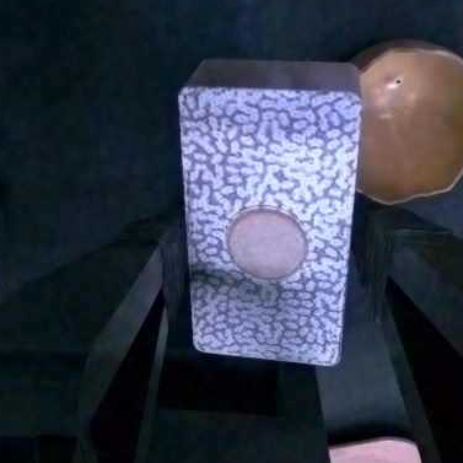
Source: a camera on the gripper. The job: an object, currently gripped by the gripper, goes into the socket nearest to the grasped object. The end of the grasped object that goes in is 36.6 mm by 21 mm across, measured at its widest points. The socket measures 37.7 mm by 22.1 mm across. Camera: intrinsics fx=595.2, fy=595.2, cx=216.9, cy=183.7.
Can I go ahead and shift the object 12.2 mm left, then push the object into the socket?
No. Swing the object's rear end 5.5° right, pivoting on its leading end. Turn it 8.9° counterclockwise, as seen from its rear end. Then make that move, and guide it straight in.

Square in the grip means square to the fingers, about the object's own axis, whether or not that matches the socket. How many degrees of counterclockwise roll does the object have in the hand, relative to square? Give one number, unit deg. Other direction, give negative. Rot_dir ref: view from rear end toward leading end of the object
-7.8

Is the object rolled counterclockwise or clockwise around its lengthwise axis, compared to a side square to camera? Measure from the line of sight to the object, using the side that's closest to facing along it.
Clockwise

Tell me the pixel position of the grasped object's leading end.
(269, 332)

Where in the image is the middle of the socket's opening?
(217, 379)

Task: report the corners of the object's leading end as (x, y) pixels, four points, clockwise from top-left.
(209, 300), (337, 312), (337, 368), (194, 352)

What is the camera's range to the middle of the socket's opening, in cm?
17.7 cm

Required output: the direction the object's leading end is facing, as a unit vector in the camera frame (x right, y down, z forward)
[0.02, 0.88, 0.47]

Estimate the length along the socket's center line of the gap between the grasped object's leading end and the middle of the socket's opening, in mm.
20.0

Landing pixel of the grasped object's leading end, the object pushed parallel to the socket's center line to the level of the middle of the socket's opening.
(260, 385)

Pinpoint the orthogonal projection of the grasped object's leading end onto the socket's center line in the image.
(223, 326)
